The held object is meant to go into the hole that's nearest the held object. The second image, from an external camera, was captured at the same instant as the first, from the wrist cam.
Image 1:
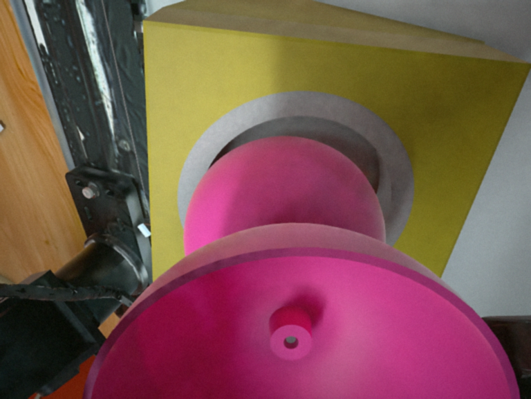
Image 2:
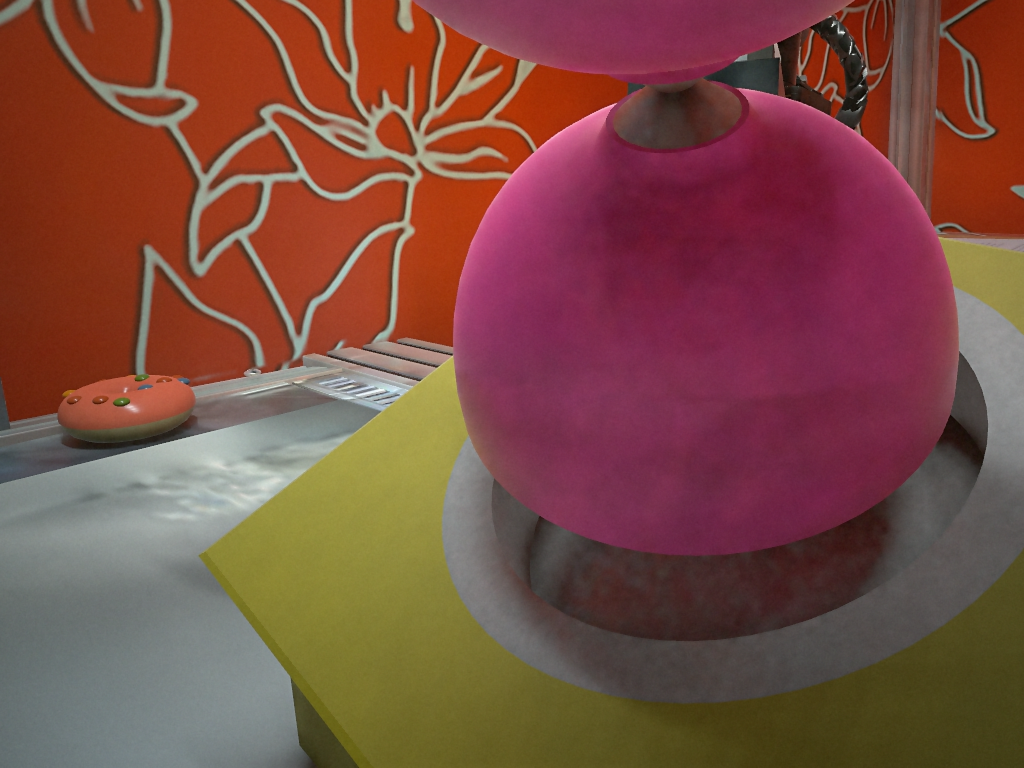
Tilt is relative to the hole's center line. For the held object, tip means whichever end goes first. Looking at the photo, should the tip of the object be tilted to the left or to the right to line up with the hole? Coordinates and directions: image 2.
To the right.
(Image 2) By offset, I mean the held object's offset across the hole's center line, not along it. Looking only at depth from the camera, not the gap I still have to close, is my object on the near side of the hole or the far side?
It's on the far side.
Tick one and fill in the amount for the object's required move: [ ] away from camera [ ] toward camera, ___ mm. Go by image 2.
Toward camera, 8.5 mm
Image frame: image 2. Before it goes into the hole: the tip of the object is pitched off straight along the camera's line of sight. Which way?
Away from the lens
